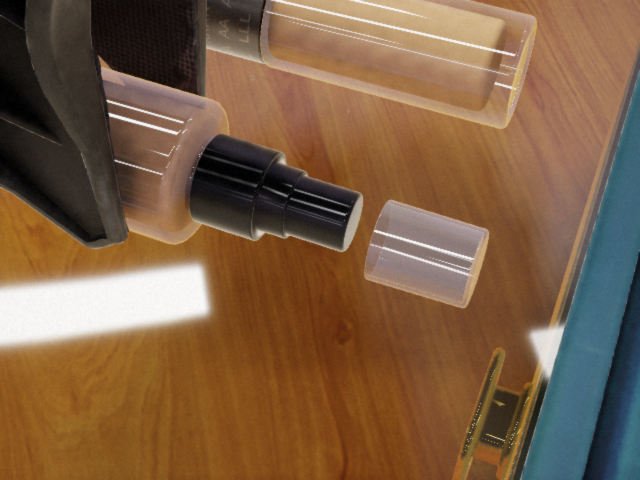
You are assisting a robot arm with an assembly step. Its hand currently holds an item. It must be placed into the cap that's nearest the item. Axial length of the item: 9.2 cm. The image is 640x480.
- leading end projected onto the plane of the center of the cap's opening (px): [382, 231]
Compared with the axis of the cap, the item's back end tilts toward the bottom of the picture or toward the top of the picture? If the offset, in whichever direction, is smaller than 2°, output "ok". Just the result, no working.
ok
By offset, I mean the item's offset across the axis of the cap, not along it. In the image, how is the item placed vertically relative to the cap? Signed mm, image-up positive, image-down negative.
+2.0 mm
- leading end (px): [353, 223]
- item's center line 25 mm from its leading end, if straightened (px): [256, 193]
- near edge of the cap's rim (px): [371, 237]
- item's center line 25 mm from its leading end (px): [256, 192]
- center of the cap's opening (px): [378, 239]
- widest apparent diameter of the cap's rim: 76 px
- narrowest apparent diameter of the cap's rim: 13 px
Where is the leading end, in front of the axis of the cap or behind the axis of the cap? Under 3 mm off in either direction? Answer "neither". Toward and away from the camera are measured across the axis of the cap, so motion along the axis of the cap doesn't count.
neither
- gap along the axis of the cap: 7.2 mm
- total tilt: 1.0°
